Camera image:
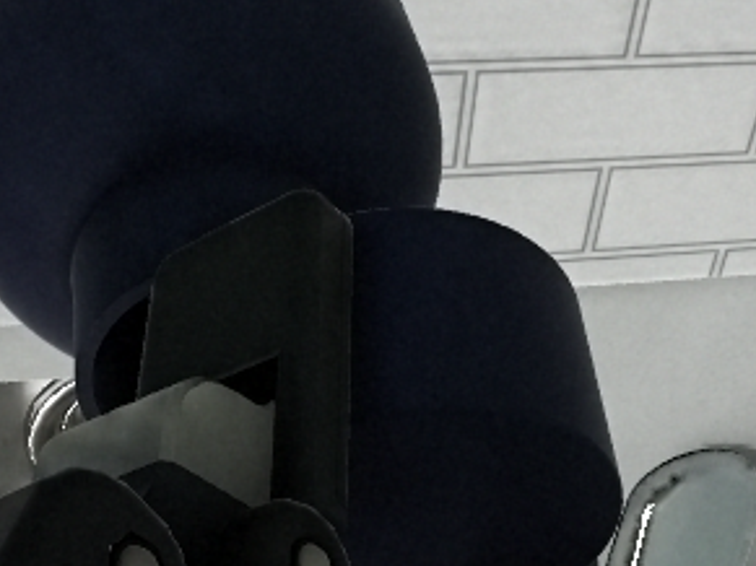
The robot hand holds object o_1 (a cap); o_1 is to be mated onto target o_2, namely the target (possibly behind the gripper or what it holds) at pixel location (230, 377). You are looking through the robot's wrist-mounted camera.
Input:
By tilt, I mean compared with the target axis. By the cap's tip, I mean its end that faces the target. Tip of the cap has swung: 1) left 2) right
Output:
2
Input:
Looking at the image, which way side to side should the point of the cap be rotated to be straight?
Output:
Left
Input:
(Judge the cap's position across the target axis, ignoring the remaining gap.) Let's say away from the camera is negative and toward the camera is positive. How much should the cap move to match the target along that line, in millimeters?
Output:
-8.1 mm
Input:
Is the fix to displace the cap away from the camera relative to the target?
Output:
Yes
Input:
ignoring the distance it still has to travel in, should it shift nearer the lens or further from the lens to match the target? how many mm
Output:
further from the lens, 8.1 mm
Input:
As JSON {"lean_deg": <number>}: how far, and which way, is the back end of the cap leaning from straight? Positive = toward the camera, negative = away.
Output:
{"lean_deg": -7}
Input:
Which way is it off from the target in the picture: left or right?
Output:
Right
